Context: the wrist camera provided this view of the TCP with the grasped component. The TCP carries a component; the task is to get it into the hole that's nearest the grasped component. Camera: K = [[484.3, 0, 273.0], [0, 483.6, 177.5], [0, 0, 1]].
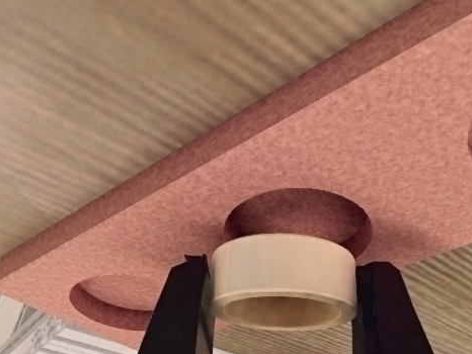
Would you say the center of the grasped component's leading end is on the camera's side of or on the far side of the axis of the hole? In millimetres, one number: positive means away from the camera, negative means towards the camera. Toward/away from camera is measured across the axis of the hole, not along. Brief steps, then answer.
Leading end at (283, 260), hole at (297, 236)
Gap along the axis ≈ 9.4 mm
Pushed straight in, it lands at (283, 233)
Its miss has a component of 2.3 px towards the camera
Scale that way ≈ 1.93 px/mm
Offset = 2.3 / 1.93 = 1.2 mm
So: -1.2
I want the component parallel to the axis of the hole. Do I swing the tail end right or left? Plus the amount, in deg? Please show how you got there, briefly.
Leading end at (283, 260)
10 mm back along its center line: (282, 295)
If it were straight, that would be at (283, 292)
The difference has a component of 0.8 px left
At about 3.66 px/mm, that's 0.8 / 3.66 = 0.2 mm
Its tail end leans asin(0.2 / 10) = 1° that way, so its leading end points right
So: Right, 1°
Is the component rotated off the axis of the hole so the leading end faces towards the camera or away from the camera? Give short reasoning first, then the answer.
Leading end at (283, 260)
10 mm back along its center line: (282, 295)
If it were straight, that would be at (283, 292)
The difference has a component of 3.5 px away from the camera
At about 1.78 px/mm, that's 3.5 / 1.78 = 2.0 mm
Its tail end leans asin(2.0 / 10) = 12° that way, so its leading end points towards the camera
So: Towards
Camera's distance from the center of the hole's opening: 14.7 cm
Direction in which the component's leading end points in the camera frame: [0.03, -0.86, 0.50]
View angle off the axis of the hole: 55°
